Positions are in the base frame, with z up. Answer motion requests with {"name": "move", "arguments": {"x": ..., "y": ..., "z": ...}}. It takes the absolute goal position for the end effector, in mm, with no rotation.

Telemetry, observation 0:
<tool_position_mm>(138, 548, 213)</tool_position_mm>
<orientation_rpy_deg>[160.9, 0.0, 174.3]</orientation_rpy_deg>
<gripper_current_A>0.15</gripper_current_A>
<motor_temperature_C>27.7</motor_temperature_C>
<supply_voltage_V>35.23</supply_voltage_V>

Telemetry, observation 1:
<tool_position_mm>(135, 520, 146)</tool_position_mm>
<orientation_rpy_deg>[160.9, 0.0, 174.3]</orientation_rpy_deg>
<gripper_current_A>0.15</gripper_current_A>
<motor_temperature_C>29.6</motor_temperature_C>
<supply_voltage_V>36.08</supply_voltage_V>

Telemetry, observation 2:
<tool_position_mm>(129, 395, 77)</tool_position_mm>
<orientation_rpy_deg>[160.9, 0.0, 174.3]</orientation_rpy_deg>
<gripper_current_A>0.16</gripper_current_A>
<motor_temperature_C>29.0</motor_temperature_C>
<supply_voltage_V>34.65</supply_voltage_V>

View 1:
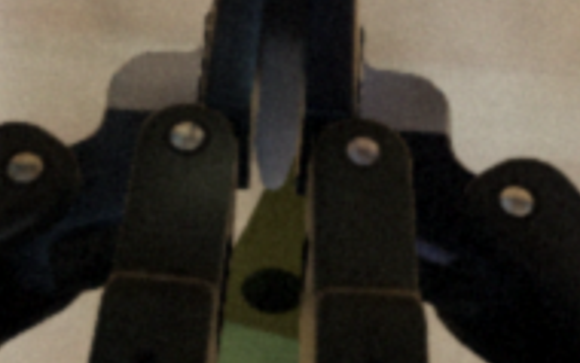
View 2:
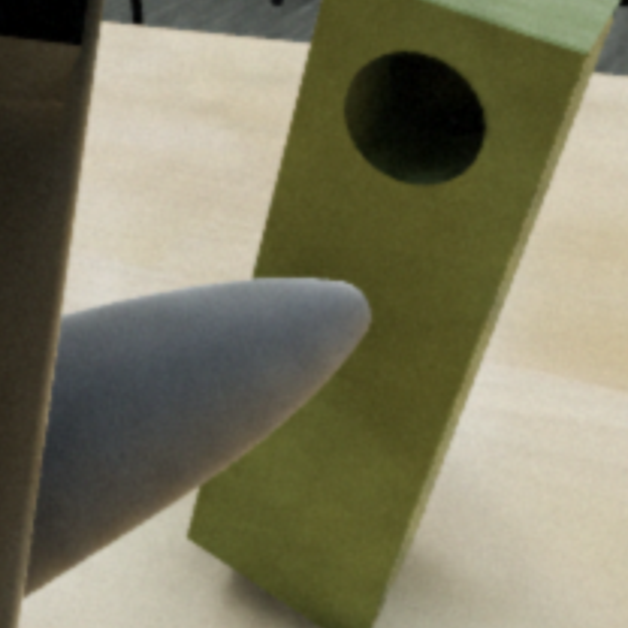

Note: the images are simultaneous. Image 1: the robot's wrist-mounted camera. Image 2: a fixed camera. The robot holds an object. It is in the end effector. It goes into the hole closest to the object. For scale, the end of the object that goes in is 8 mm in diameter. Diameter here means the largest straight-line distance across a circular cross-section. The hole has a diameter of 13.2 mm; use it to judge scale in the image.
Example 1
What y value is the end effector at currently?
395 mm

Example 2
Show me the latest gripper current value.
0.16 A

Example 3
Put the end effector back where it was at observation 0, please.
{"name": "move", "arguments": {"x": 138, "y": 548, "z": 213}}

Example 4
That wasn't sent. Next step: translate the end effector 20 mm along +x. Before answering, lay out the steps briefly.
Now at (129, 395, 77)
Move by (20, 0, 0)
x: 129 + 20 = 149
y: 395 + 0 = 395
z: 77 + 0 = 77
So: {"name": "move", "arguments": {"x": 149, "y": 395, "z": 77}}
